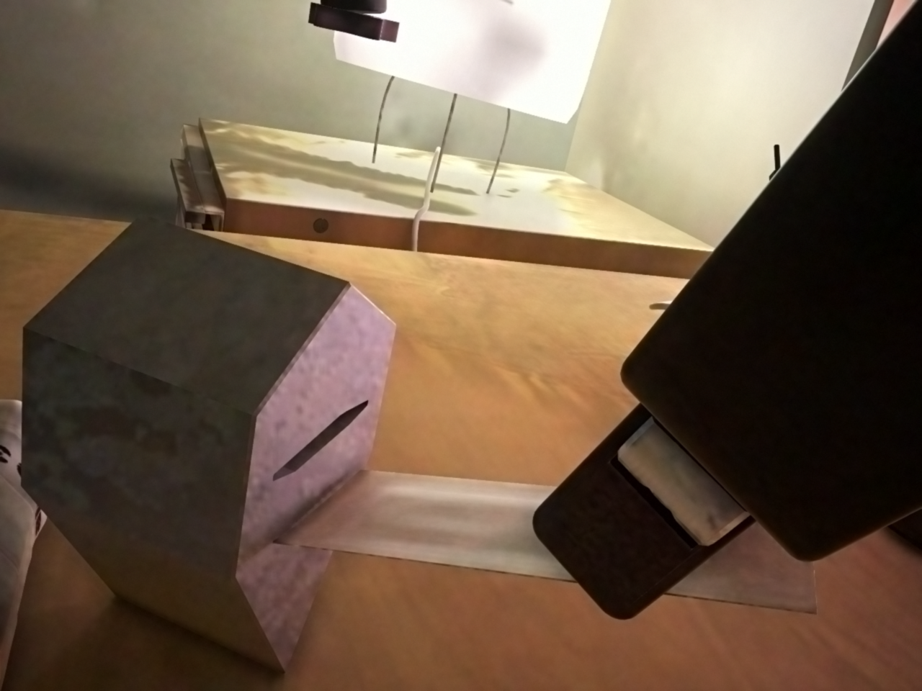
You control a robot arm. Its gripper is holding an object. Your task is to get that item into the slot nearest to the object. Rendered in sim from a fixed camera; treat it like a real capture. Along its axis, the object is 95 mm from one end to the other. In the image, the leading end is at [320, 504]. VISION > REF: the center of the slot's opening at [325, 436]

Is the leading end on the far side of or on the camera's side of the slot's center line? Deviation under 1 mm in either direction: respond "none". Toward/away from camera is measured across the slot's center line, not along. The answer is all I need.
Far side
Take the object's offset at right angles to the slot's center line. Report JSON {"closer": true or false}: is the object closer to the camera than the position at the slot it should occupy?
{"closer": false}
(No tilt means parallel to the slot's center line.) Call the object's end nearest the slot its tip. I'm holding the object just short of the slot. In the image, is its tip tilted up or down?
Down
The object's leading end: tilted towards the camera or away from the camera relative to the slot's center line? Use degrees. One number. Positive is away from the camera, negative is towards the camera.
12
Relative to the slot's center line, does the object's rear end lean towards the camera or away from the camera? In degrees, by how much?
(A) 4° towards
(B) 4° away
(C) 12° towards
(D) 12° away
C
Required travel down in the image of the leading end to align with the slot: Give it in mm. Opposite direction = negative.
-13.1
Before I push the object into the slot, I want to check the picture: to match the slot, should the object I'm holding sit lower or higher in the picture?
higher
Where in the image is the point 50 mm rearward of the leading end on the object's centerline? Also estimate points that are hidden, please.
[550, 528]
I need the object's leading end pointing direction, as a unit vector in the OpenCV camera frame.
[-0.93, -0.02, 0.37]
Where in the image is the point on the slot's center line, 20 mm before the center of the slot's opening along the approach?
[414, 470]
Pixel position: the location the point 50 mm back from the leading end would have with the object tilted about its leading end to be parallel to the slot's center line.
[544, 594]
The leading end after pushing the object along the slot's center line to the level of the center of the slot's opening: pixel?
[315, 502]
